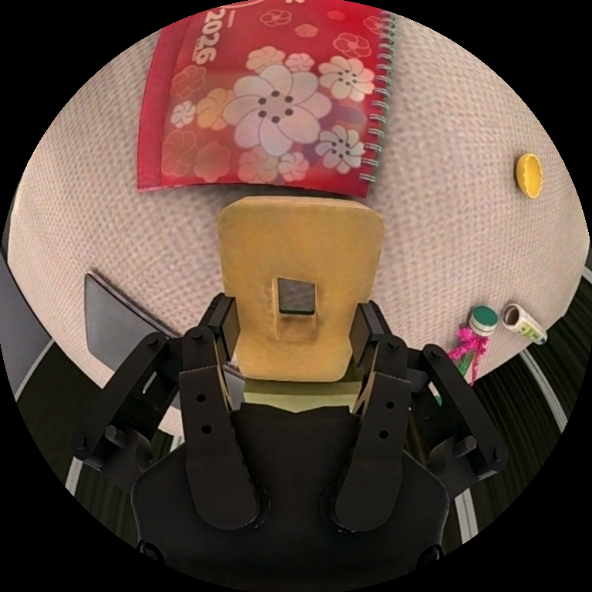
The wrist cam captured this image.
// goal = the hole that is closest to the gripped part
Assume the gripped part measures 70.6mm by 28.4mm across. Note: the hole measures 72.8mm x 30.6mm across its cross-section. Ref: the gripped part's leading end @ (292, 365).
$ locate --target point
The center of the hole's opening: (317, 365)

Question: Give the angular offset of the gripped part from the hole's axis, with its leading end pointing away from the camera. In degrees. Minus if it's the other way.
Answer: 0
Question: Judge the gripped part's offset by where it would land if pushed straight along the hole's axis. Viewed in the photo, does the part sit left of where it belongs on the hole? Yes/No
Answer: Yes
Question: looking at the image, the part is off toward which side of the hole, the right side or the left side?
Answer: the left side
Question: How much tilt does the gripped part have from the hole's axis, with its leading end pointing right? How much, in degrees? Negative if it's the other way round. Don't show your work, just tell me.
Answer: 2
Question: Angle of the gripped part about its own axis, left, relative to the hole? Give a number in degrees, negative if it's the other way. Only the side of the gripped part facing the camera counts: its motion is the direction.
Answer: 1
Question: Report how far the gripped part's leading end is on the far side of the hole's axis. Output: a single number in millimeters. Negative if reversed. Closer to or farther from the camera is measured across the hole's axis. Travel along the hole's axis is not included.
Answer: -5.1
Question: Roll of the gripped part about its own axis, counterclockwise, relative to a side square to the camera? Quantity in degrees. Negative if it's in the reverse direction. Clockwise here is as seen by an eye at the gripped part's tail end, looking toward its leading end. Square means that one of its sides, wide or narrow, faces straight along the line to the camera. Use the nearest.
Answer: 1
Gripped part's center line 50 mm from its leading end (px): (295, 312)
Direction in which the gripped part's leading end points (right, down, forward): [-0.05, 0.83, 0.55]
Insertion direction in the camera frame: [-0.08, 0.82, 0.56]
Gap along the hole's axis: 1.0 mm
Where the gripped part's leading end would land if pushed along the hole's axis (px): (292, 366)
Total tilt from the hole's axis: 2 degrees
